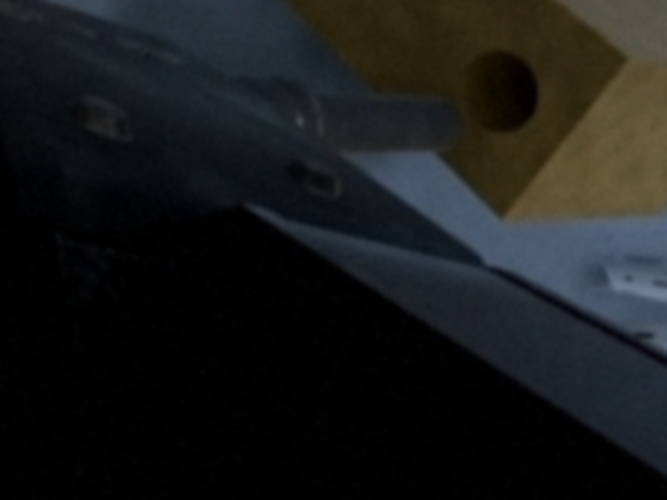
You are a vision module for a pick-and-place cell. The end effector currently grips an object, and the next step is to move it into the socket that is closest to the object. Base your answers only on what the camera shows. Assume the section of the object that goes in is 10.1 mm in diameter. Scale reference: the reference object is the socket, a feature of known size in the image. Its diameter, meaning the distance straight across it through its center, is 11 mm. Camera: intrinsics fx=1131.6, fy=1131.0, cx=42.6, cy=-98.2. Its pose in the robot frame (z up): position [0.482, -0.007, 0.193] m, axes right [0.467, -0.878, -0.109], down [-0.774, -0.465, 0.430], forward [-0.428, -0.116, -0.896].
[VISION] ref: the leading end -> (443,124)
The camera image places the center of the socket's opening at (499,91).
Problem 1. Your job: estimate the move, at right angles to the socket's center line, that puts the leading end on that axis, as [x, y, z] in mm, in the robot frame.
[2.9, 2.0, -3.0]

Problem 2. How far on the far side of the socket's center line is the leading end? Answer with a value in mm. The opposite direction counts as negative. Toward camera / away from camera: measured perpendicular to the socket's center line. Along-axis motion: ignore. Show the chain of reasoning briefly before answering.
Leading end at (443,124), socket at (499,91)
Gap along the axis ≈ 13.8 mm
Pushed straight in, it lands at (503,126)
Its miss has a component of 4.7 px nearer to the camera
Scale that way ≈ 7.03 px/mm
Offset = 4.7 / 7.03 = 0.7 mm
Answer: -0.7

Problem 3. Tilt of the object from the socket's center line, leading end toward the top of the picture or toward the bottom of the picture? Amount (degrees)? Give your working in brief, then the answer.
Leading end at (443,124)
20 mm back along its center line: (346,123)
If it were straight, that would be at (343,119)
The difference has a component of 4.0 px toward the bottom of the picture
At about 8.89 px/mm, that's 4.0 / 8.89 = 0.4 mm
Its rear end leans asin(0.4 / 20) = 1° that way, so its leading end points toward the top of the picture
Answer: 1° up

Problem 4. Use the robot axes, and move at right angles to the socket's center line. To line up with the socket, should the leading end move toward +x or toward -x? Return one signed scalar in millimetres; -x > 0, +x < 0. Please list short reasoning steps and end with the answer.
Move toward the bottom of the picture ≈ -4.6 mm, along [-0.73, -0.39, 0.57]
Move further from the camera ≈ 0.7 mm, along [-0.69, 0.41, -0.60]
x: -4.6 × -0.73 + 0.7 × -0.69 = 2.9 mm
Answer: -2.9
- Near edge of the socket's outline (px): (538,93)
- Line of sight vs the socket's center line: 30°
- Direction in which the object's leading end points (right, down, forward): [0.78, 0.12, 0.62]
